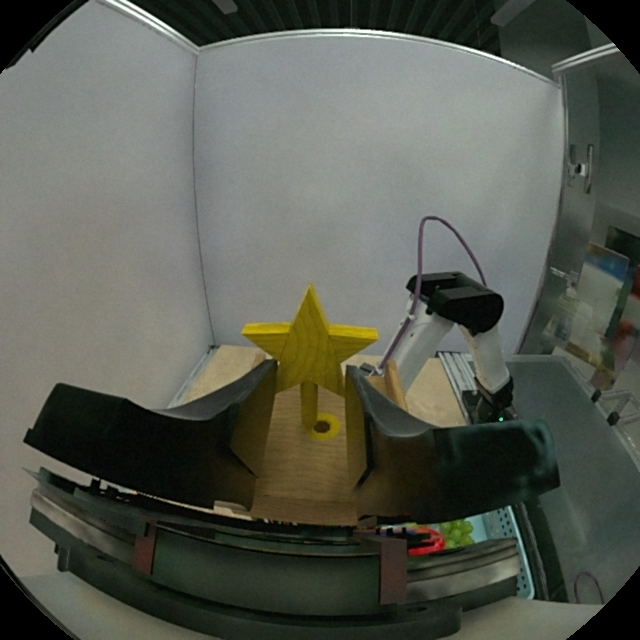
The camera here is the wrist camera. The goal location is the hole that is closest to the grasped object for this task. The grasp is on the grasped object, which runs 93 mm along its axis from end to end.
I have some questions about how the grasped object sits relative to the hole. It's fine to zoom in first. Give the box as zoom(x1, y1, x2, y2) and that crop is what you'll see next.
zoom(270, 350, 370, 450)
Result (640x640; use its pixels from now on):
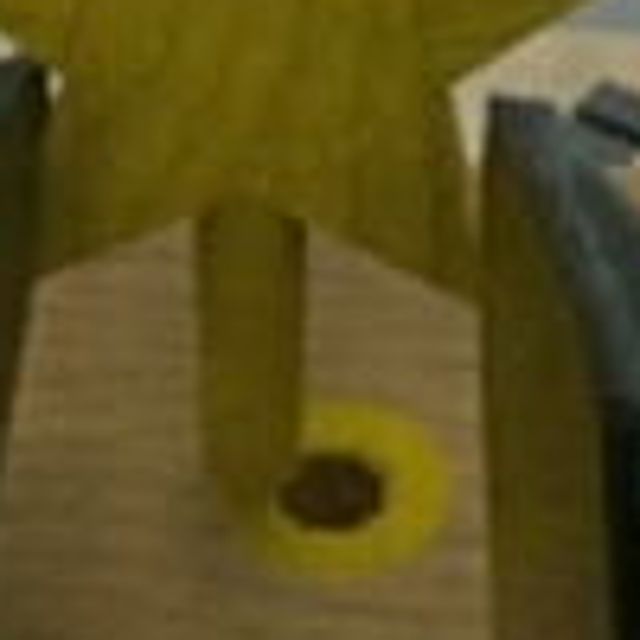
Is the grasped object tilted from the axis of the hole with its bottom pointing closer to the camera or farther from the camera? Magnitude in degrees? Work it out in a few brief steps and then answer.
If it were straight, the grasped object would be seen about 41° from end-on
It's seen about 41° from end-on
Its rear end leans 41 - 41 = 0°
Final answer: 0 degrees
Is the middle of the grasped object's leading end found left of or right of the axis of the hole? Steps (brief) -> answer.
Bottom at (252, 469), hole at (330, 485)
Gap along the axis ≈ 3.4 mm
Pushed straight in, it lands at (252, 490)
Its miss has a component of 78.1 px left
Scale that way ≈ 9.91 px/mm
Offset = 78.1 / 9.91 = 7.9 mm
Final answer: left
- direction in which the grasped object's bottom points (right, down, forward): [-0.02, 0.89, 0.46]
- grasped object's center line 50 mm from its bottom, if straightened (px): (249, 71)
